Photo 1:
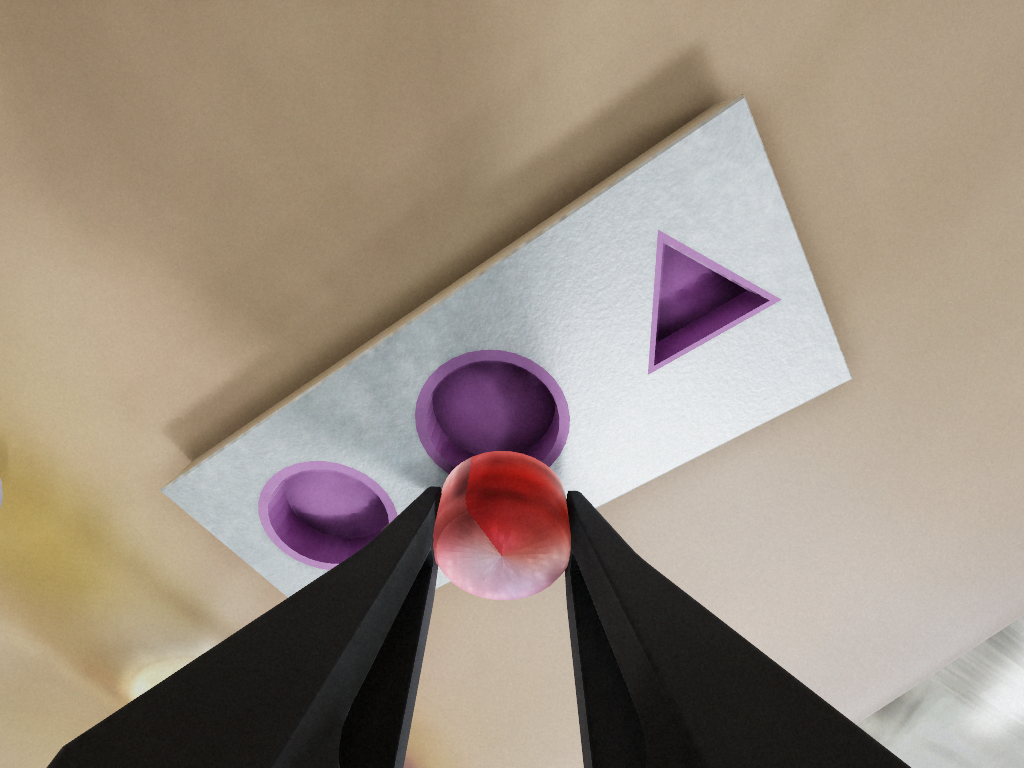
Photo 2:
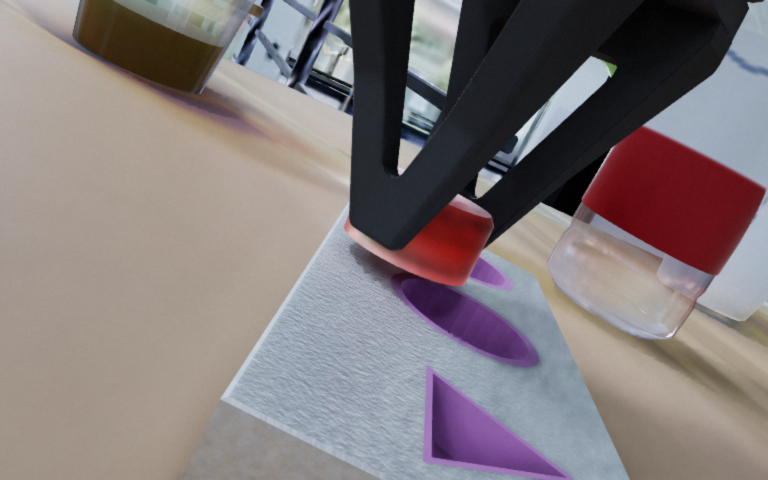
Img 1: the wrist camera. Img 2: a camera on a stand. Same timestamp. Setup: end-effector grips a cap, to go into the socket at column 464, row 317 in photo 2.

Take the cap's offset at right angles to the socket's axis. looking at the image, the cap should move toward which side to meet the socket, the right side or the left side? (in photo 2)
the right side
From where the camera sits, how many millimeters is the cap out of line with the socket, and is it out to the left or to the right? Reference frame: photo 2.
19.8 mm, to the left
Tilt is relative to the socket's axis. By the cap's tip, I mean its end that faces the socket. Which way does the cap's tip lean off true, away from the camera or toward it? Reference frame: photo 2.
Toward
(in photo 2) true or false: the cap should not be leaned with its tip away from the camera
false
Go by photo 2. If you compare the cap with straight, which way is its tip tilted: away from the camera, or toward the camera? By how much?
Toward the camera, 2 degrees
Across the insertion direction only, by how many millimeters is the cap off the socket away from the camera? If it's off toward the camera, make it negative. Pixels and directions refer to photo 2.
+6.4 mm
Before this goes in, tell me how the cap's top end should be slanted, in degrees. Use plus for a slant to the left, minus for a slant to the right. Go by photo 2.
-3°
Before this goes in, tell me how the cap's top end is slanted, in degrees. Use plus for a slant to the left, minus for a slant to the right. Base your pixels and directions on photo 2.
+3°
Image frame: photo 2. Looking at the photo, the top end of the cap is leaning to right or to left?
left
